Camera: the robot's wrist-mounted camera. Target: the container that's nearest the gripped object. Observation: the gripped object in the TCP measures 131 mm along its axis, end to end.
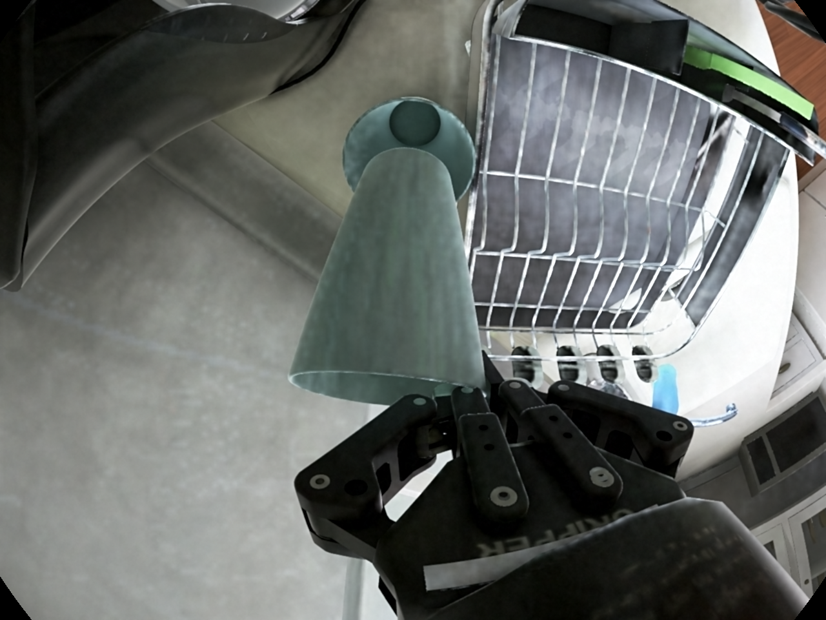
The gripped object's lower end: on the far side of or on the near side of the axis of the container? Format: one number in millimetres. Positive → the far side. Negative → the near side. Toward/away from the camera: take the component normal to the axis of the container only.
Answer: 4.3
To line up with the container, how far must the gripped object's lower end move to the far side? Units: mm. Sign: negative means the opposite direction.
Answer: -4.3
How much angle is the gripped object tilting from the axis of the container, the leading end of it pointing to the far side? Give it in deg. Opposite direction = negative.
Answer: -23
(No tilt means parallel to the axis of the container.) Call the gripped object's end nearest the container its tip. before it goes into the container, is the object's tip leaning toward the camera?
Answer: yes
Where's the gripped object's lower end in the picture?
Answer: (407, 177)
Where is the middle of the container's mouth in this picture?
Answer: (408, 163)
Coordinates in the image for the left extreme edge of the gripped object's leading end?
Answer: (365, 172)
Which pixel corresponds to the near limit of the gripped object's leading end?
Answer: (412, 146)
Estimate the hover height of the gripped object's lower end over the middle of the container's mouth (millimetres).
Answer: 15.6 mm
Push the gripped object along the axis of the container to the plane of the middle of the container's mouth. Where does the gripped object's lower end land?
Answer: (408, 169)
